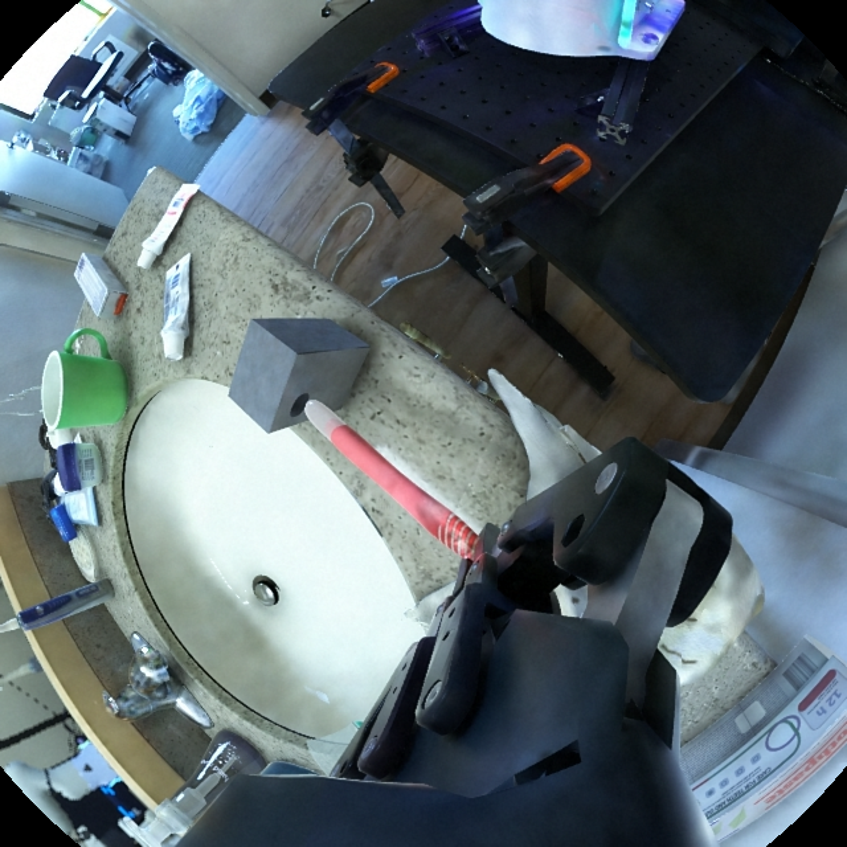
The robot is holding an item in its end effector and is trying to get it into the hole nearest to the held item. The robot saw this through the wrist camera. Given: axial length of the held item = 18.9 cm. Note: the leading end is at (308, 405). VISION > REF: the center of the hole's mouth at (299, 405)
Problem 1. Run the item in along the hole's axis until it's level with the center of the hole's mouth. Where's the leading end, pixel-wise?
(303, 400)
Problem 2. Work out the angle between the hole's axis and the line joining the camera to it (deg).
61.6
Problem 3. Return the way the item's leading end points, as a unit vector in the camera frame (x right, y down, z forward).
[-0.72, -0.53, 0.45]
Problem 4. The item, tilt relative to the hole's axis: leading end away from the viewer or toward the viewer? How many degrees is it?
15.0° away
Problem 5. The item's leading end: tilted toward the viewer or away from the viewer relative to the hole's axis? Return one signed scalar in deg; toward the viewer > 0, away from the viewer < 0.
-15.0
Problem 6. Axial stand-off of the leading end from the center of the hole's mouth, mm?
4 mm
